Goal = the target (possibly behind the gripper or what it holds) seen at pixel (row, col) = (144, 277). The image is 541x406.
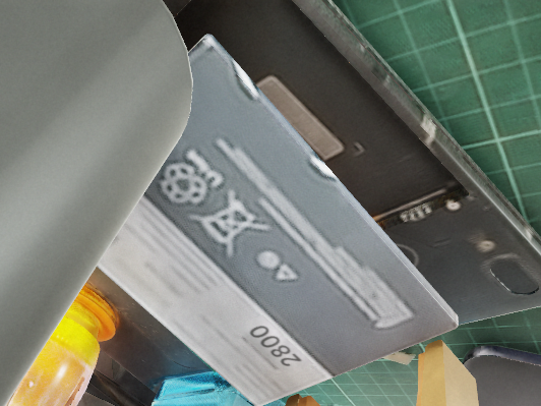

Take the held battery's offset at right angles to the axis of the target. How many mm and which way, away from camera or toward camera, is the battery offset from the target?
3.0 mm toward the camera.

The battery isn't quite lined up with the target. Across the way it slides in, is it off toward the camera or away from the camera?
toward

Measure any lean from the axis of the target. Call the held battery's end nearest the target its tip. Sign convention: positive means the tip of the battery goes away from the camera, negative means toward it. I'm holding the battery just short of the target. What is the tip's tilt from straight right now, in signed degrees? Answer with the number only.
14

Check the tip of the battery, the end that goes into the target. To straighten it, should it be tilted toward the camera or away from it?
Toward the camera

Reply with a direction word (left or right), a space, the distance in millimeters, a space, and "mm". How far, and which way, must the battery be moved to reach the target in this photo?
left 1.0 mm

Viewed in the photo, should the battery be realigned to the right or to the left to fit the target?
Left
